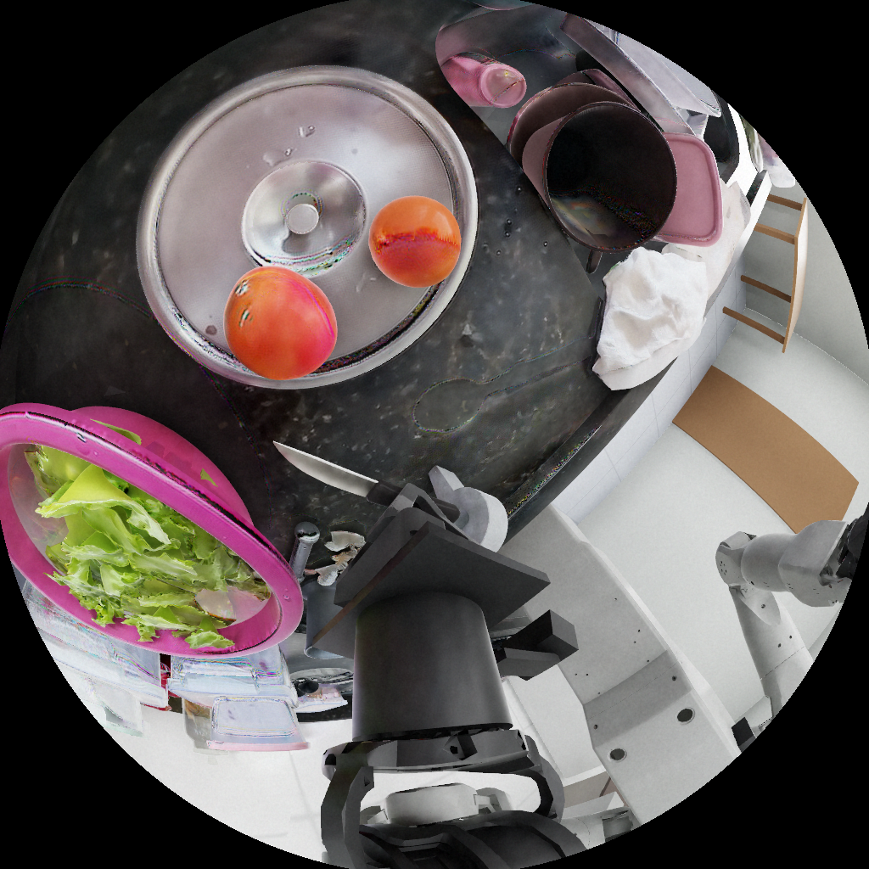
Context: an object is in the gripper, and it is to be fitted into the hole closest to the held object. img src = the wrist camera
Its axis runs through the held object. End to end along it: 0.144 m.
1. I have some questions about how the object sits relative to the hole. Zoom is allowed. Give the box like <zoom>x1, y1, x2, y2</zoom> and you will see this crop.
<zoom>420, 470, 520, 570</zoom>
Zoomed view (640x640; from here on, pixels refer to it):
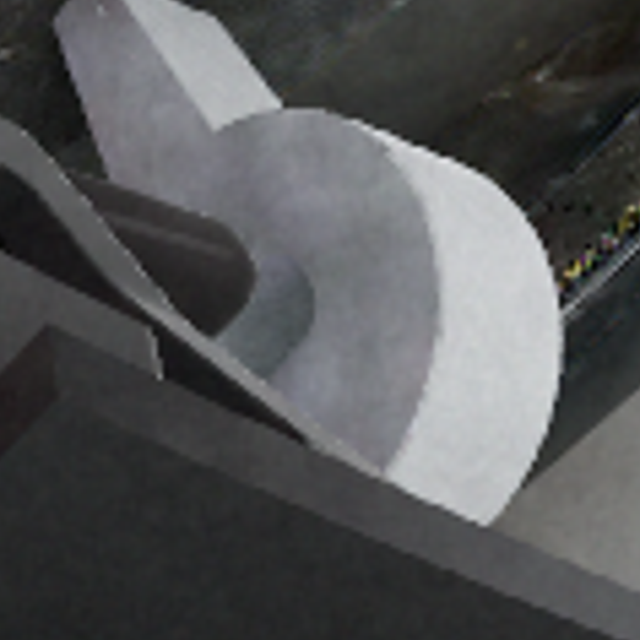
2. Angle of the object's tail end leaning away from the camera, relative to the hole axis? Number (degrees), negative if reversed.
4
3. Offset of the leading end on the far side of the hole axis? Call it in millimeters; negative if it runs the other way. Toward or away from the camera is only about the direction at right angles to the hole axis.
-0.6
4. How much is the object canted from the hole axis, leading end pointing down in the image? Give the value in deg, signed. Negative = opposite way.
1
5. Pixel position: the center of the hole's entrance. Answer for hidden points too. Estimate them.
[248, 332]
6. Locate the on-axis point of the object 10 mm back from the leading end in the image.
[170, 285]
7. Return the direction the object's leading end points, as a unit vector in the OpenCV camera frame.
[0.74, 0.39, 0.54]
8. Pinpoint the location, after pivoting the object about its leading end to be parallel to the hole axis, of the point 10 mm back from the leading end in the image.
[173, 287]
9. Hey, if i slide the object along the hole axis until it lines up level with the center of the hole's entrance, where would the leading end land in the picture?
[258, 312]
